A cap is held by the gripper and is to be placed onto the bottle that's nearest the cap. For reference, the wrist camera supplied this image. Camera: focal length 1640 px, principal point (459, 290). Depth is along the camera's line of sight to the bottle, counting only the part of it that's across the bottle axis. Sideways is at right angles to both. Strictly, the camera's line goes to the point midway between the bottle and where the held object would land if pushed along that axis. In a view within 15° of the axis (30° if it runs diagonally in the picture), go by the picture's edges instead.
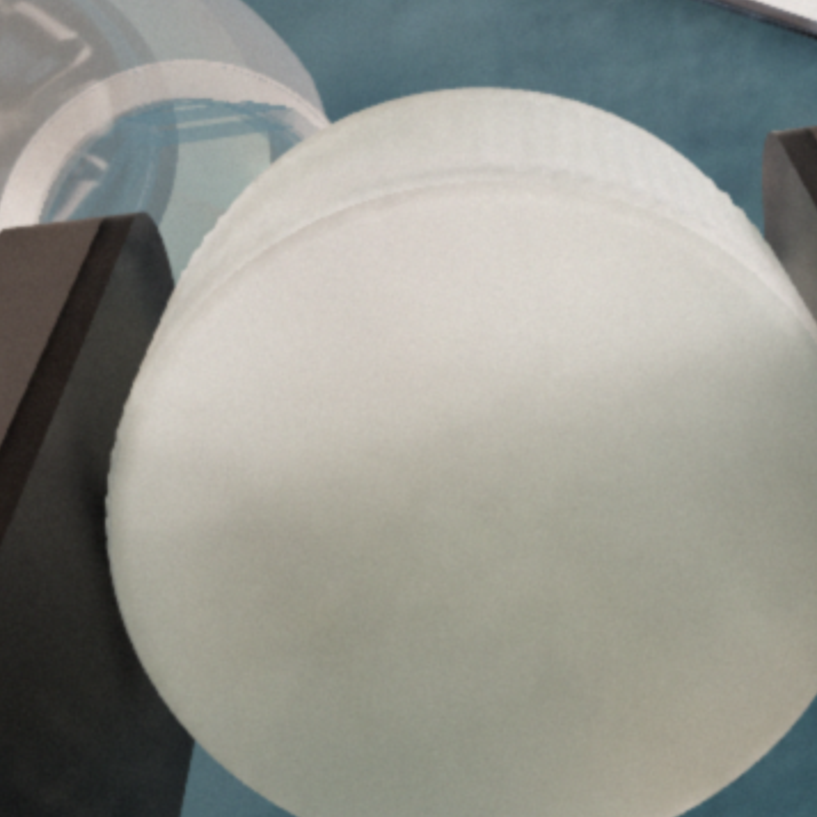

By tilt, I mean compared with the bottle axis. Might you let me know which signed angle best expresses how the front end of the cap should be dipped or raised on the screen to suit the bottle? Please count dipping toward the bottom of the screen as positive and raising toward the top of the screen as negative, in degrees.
+19.4°
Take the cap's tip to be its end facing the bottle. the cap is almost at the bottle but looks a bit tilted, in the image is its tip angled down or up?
its tip is angled up.
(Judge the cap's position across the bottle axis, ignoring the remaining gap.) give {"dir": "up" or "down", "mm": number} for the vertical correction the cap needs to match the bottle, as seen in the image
{"dir": "down", "mm": 1.1}
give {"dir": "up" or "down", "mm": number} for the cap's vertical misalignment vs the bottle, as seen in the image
{"dir": "up", "mm": 1.1}
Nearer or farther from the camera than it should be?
farther
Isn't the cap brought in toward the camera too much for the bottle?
No
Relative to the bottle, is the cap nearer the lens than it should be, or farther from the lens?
Farther
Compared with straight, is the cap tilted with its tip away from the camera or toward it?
It's tilted with its tip away from the camera.
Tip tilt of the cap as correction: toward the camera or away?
As correction, the tip should be tilted 13.0° toward the camera.
